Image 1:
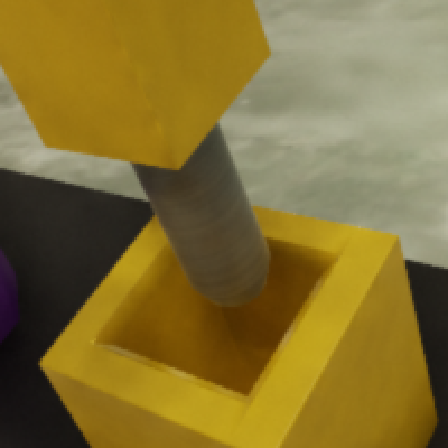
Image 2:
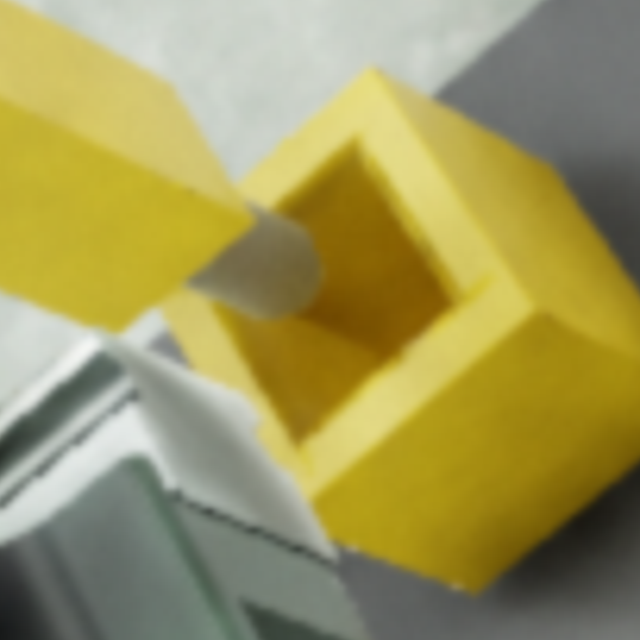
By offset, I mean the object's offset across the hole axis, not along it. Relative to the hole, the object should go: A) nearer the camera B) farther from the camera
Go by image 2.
A

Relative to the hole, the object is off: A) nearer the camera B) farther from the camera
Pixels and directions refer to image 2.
B

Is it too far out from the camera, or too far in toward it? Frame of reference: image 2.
Too far out from the camera, 2.6 mm.

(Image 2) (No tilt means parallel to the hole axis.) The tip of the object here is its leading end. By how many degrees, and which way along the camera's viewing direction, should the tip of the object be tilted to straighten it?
2° toward the camera
